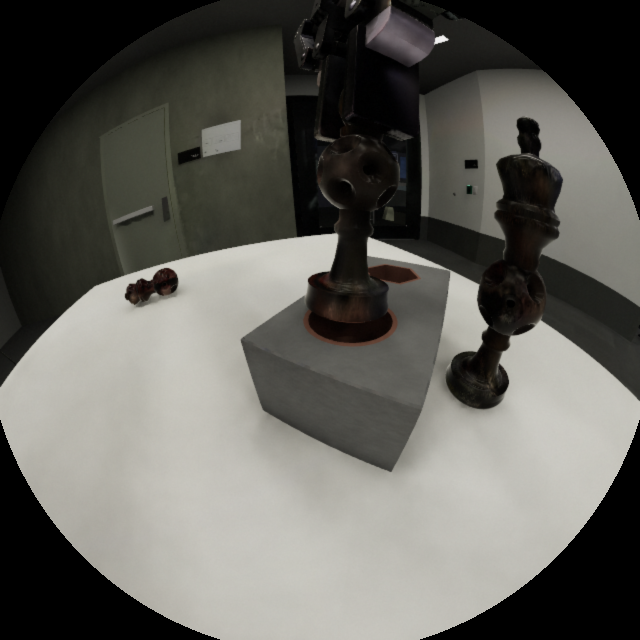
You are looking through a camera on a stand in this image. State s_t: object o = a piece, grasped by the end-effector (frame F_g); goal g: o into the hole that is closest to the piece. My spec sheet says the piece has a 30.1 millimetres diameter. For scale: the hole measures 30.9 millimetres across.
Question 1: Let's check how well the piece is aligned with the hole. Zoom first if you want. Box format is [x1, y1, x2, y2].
[190, 40, 510, 360]
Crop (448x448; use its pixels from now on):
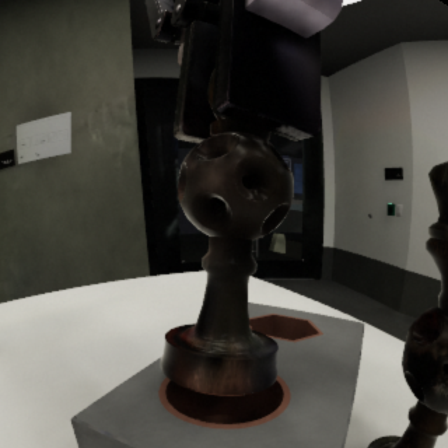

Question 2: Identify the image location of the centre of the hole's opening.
[224, 388]

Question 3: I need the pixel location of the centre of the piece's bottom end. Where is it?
[218, 370]

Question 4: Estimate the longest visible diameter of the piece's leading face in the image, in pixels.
116 px

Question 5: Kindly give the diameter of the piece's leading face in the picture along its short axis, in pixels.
46 px

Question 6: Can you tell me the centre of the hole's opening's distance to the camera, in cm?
8.5 cm

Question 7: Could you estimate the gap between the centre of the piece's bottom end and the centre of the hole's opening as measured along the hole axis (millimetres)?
4.2 mm

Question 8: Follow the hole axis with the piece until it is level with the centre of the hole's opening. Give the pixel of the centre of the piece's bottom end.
[218, 385]

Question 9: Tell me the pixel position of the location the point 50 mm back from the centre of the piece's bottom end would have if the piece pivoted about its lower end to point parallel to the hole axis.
[216, 167]

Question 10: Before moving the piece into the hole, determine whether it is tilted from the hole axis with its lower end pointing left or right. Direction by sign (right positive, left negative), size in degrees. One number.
-5

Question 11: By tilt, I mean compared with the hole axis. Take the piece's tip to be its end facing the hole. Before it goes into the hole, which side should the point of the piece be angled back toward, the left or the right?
It should be angled back toward the right.

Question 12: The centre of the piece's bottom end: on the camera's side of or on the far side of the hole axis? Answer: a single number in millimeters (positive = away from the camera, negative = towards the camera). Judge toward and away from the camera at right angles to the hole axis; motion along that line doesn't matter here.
1.9

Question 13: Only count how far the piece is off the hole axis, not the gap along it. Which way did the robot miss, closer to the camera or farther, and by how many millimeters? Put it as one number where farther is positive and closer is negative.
+1.9 mm

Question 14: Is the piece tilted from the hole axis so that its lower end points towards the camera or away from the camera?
Towards
